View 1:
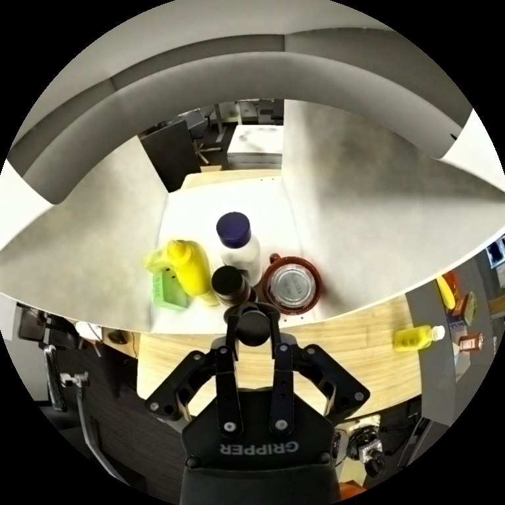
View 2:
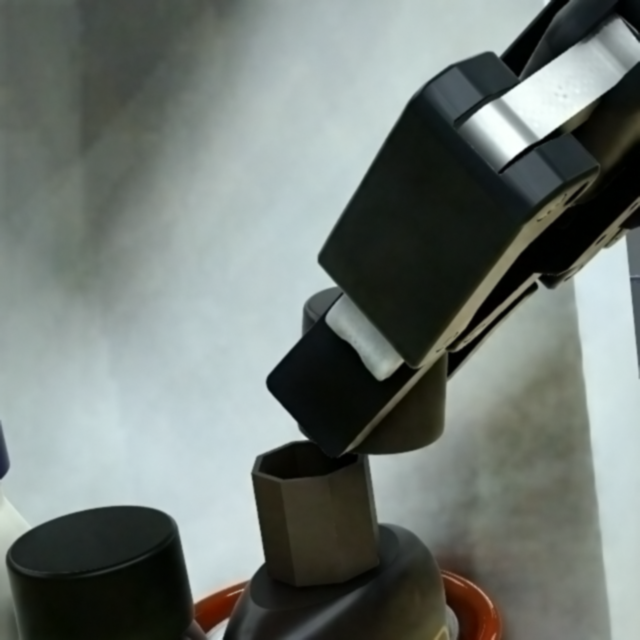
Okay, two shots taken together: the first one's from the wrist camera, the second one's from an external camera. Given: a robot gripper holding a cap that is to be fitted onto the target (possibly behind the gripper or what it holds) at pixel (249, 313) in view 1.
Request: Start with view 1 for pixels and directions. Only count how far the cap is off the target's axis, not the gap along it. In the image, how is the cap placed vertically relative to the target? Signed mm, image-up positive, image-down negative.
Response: -13.2 mm

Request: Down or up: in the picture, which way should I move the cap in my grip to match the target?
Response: up

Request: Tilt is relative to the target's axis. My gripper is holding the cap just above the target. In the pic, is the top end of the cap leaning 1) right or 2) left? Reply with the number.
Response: 1

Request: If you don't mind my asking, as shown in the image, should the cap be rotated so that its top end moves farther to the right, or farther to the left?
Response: Its top end should move 3° farther to the left.

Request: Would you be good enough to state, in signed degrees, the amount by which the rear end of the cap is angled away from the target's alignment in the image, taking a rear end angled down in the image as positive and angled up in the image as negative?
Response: +9°

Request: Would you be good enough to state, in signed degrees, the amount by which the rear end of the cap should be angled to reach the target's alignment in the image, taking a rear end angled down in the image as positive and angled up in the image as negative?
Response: -9°

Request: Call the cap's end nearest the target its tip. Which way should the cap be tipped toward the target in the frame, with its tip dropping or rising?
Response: dropping

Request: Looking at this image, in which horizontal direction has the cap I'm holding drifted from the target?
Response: To the right.

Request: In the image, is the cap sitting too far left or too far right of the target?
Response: Right
